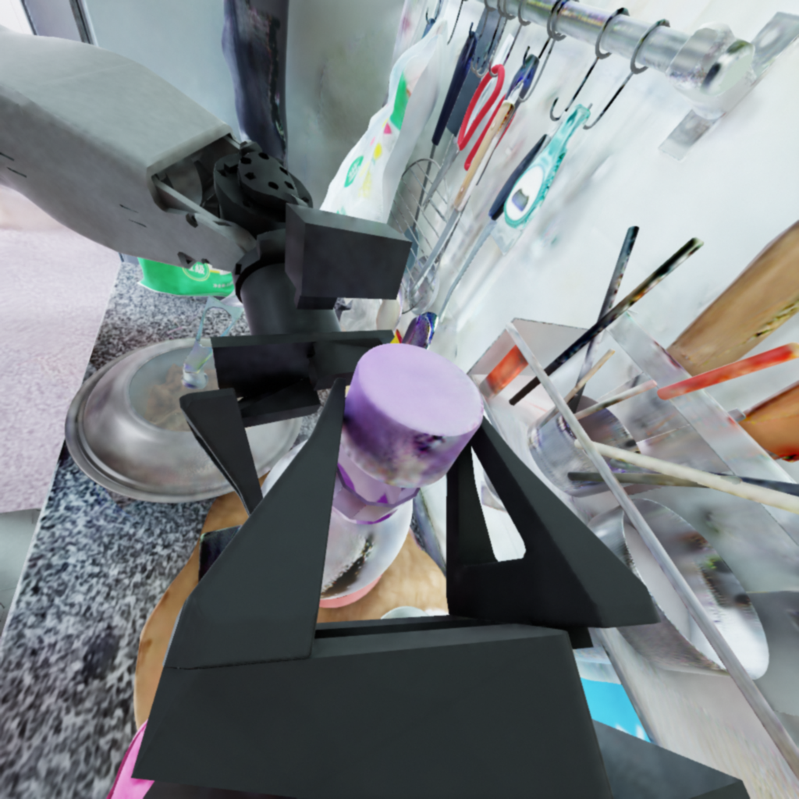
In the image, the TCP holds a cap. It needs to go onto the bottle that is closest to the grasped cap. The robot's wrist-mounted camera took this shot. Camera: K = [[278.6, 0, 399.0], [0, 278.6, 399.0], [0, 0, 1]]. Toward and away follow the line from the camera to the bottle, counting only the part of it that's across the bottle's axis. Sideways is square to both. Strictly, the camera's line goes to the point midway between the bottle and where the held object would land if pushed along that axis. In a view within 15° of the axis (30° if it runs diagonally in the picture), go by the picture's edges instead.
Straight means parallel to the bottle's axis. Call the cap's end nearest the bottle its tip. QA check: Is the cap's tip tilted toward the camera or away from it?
The tip is tilted 7° toward the camera.
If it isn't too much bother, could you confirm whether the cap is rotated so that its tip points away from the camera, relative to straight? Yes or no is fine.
No
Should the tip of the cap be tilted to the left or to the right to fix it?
The tip should be tilted to the left.
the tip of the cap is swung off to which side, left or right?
right
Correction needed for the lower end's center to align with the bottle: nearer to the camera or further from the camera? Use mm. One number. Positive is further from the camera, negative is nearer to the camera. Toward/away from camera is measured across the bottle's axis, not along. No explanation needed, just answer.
-5.8
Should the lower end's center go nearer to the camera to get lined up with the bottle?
yes
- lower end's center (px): (398, 432)
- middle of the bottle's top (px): (382, 455)
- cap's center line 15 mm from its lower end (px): (411, 407)
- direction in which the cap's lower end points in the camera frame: [-0.32, 0.69, 0.65]
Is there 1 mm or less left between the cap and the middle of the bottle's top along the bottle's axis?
no
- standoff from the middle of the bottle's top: 11.8 mm
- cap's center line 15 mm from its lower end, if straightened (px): (413, 413)
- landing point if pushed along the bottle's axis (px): (388, 444)
